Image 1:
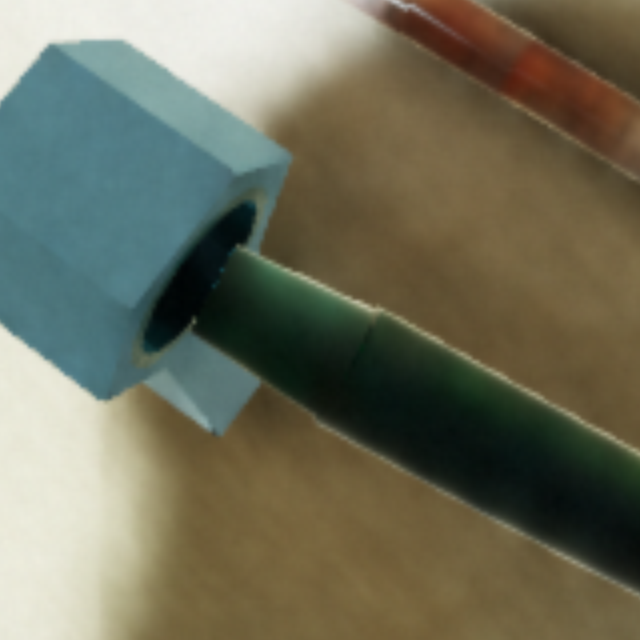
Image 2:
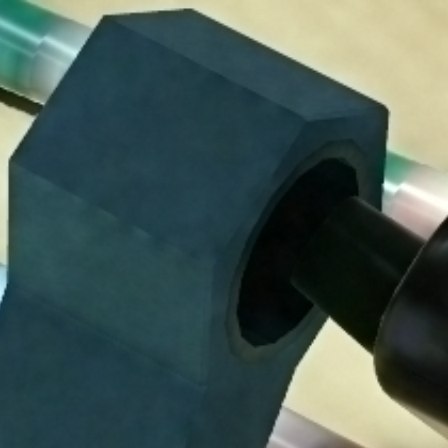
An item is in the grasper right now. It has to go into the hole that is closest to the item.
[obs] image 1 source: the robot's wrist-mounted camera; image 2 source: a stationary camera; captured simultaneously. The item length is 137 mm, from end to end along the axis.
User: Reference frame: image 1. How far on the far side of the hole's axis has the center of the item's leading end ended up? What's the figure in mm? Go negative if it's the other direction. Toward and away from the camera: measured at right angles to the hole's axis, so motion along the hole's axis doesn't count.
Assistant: -2.1
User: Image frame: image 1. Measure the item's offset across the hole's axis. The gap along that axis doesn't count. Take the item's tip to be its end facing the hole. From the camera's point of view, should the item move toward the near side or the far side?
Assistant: Toward the far side.
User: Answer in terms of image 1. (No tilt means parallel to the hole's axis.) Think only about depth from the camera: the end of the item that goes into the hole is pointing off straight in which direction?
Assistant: Toward the camera
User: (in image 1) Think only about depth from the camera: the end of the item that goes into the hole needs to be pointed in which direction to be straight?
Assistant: Away from the camera
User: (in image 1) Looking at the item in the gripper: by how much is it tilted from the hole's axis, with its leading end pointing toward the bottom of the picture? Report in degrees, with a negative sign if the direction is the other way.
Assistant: 6
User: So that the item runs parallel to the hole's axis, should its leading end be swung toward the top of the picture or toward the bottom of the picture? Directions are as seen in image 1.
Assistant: up
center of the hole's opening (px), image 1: [200, 278]
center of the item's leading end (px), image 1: [211, 287]
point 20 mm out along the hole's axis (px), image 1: [381, 405]
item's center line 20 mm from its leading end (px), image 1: [406, 398]
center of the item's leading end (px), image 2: [322, 239]
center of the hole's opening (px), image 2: [298, 252]
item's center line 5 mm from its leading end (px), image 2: [369, 274]
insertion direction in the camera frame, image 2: [-0.79, -0.45, 0.41]
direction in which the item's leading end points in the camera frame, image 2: [-0.77, -0.60, 0.22]
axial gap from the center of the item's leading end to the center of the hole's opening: 1.8 mm
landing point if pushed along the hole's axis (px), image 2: [304, 230]
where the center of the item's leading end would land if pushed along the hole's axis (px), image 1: [195, 276]
